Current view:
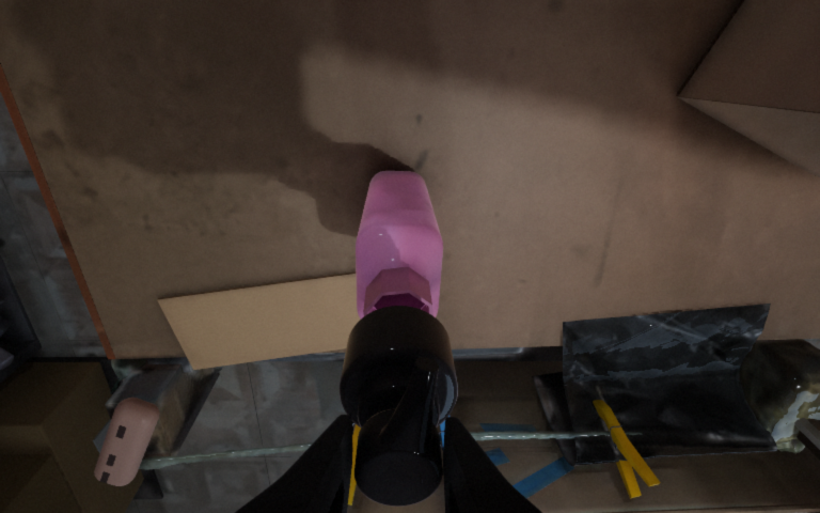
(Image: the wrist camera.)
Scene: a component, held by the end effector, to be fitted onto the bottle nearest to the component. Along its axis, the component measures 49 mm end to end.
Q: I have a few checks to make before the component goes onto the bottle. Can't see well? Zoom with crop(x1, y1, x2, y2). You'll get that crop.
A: crop(190, 113, 590, 513)
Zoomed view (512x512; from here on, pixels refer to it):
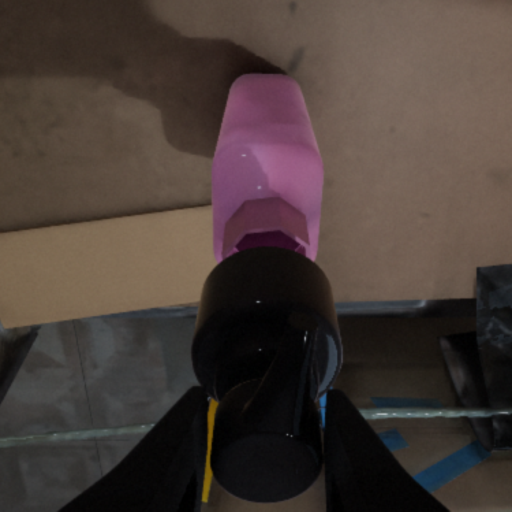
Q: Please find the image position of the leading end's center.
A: (267, 303)
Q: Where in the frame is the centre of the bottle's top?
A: (267, 265)
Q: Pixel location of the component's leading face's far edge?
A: (267, 354)
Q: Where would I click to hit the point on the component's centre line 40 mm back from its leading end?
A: (266, 428)
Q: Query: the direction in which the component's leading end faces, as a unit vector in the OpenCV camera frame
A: [-0.02, -0.42, 0.91]
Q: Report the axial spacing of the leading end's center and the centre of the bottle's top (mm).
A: 26.6 mm
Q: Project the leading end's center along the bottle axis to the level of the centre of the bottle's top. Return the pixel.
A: (266, 248)
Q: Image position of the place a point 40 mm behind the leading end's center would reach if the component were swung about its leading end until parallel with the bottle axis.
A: (268, 431)
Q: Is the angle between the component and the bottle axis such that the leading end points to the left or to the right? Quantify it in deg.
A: right, 1°
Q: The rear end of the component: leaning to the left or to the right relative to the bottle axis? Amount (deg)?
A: left, 1°
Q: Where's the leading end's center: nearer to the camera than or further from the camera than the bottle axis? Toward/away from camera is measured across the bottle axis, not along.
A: nearer
